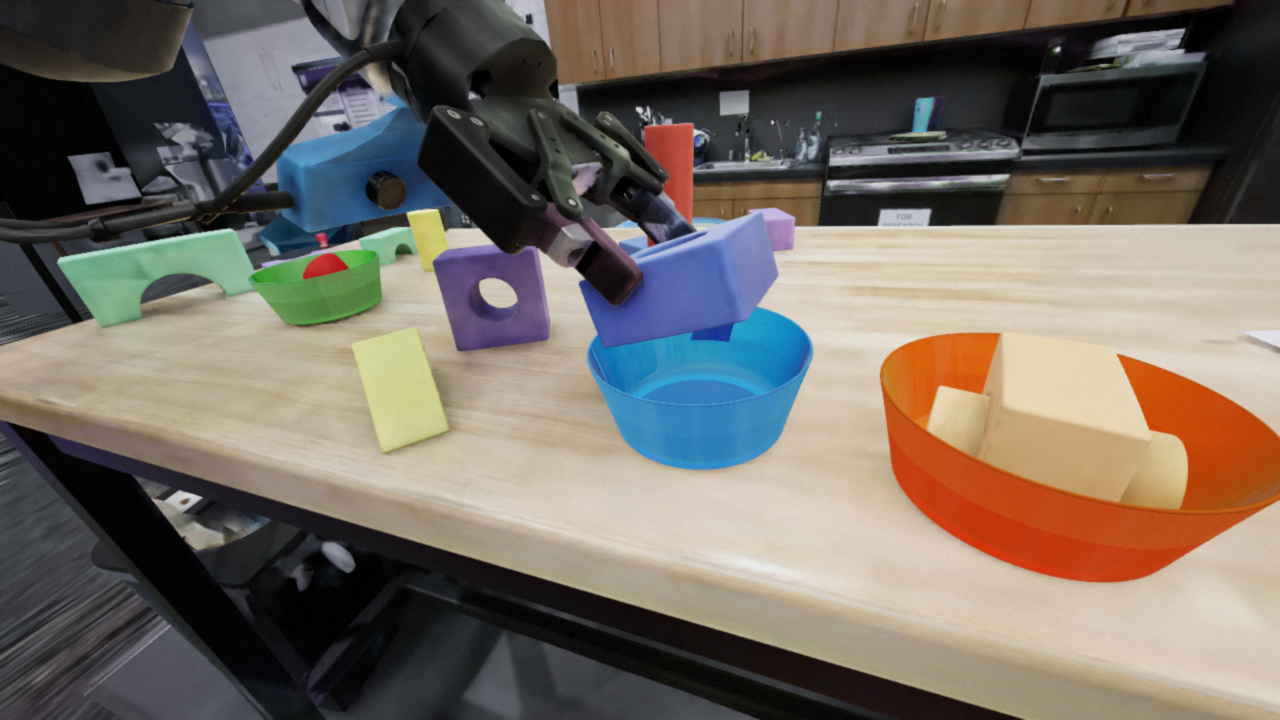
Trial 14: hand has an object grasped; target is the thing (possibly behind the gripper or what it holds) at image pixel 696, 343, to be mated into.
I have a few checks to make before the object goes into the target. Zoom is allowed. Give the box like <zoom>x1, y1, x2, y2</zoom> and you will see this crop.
<zoom>460, 100, 870, 510</zoom>
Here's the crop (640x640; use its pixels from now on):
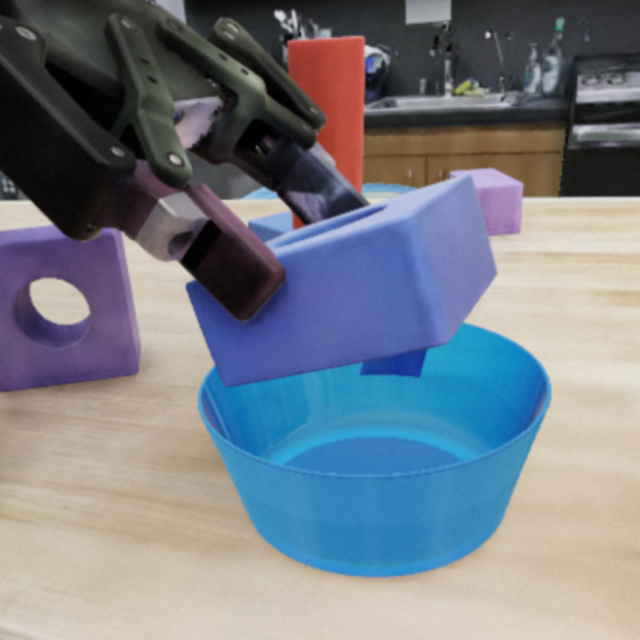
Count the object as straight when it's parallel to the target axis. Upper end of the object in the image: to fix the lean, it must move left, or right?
right
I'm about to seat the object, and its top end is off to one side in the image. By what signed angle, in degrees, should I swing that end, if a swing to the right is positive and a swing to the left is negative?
16.1°
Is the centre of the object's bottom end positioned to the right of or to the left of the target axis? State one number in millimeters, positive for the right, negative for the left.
0.1
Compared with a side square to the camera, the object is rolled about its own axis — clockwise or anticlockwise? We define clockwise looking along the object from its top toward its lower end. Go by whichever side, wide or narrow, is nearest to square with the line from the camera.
Clockwise
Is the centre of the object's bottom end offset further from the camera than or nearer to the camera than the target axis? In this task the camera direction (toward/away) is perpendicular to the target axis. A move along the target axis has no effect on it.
Further
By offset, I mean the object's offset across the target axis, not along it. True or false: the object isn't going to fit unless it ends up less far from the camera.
True
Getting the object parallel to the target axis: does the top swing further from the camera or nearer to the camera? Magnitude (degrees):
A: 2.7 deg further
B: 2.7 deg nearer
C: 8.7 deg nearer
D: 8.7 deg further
C
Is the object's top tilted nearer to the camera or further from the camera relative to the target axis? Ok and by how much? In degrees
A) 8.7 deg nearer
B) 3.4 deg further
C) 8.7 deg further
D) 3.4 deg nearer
C
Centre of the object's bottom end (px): (367, 330)
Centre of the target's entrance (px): (368, 380)
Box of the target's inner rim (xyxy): [202, 319, 545, 473]
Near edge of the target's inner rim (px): (371, 474)
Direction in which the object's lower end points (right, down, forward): [0.34, 0.90, 0.28]
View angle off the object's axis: 76.9 deg
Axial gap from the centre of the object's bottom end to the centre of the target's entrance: 16.3 mm
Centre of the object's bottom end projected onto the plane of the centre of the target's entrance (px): (368, 373)
